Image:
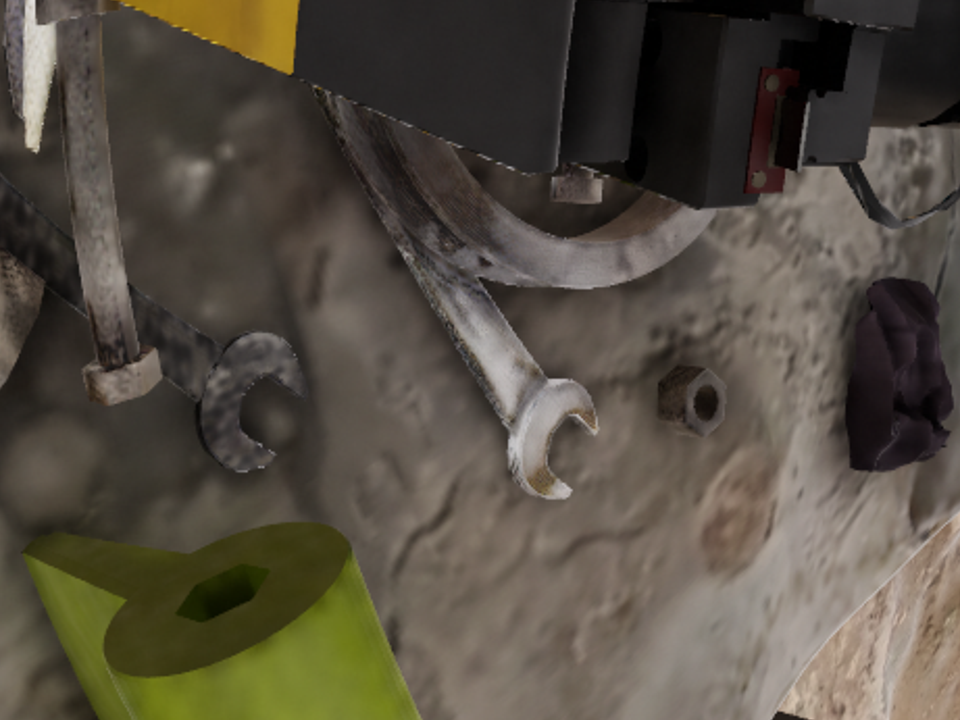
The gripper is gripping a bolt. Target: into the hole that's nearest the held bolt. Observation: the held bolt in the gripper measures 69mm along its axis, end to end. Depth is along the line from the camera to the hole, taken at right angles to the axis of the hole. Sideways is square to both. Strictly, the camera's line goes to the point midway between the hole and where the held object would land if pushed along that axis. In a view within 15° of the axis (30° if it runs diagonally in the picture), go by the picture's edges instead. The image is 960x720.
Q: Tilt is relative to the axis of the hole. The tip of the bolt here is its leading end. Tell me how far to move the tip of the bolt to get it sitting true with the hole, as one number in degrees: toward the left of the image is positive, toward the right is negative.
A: -4°
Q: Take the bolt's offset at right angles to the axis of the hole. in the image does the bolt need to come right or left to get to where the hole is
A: right
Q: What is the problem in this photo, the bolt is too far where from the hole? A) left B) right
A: A
